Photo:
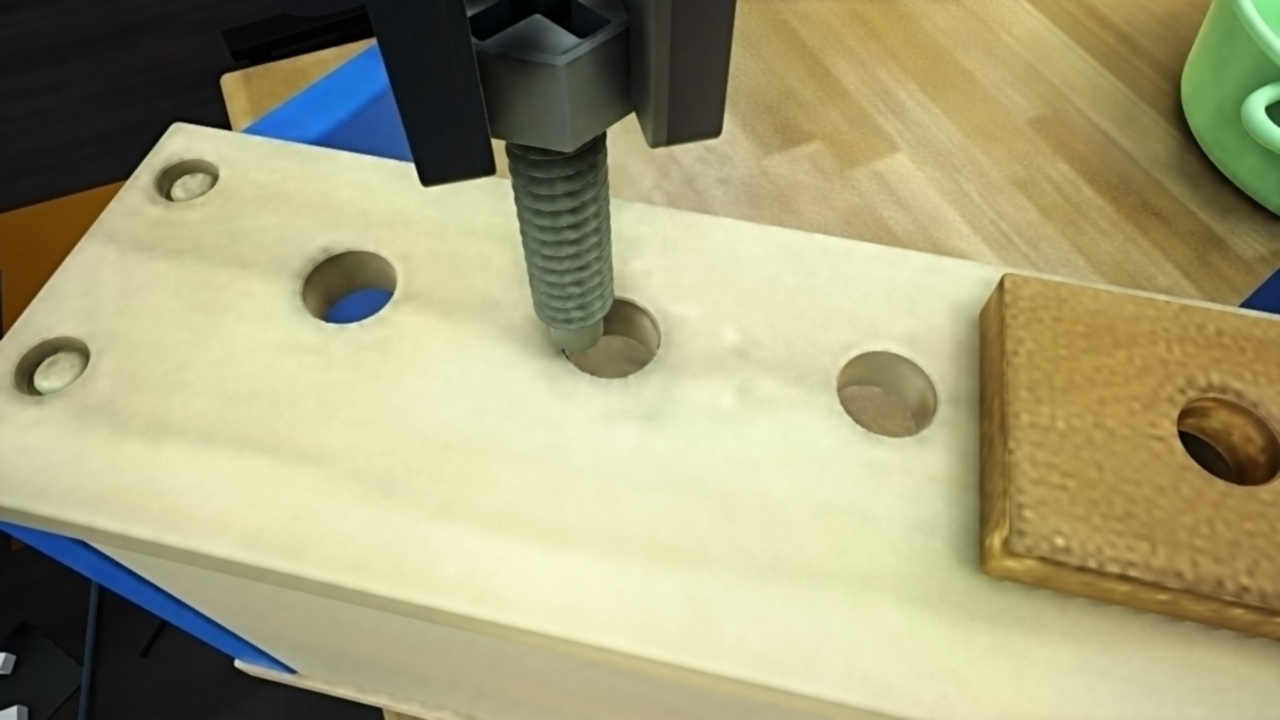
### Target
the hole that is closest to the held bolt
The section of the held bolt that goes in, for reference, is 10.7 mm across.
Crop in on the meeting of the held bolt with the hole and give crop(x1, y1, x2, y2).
crop(360, 140, 680, 460)
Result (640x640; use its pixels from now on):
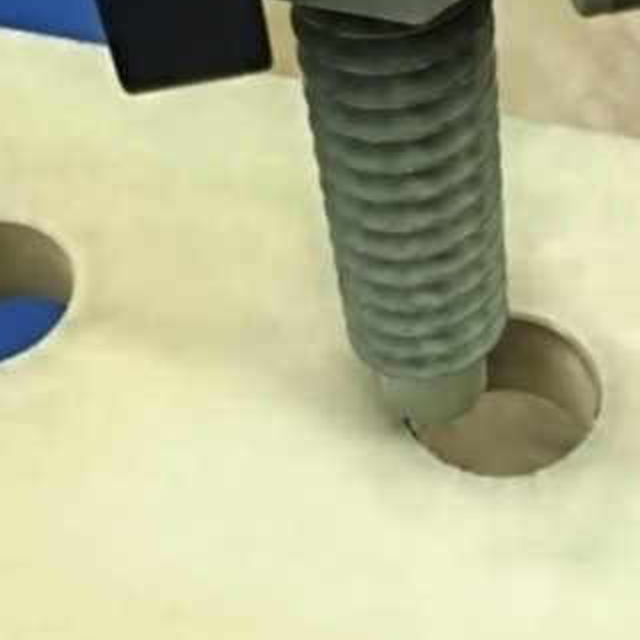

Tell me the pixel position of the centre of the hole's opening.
(500, 391)

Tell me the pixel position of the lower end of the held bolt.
(435, 386)

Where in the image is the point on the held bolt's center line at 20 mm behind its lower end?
(413, 191)

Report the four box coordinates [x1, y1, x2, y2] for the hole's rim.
[404, 314, 596, 473]

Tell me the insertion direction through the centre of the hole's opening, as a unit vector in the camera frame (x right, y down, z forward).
[-0.01, 0.54, 0.84]

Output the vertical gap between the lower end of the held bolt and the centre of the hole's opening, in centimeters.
0.18

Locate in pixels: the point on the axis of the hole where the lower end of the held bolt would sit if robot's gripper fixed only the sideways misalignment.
(500, 377)

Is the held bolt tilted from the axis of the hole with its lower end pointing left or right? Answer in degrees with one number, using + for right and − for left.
1

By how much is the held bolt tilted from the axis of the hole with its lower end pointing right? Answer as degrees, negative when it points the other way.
1

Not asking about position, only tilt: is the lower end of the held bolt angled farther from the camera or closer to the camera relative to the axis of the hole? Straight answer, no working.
closer

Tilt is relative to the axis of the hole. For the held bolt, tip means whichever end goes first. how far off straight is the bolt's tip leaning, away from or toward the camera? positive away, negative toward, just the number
-2°
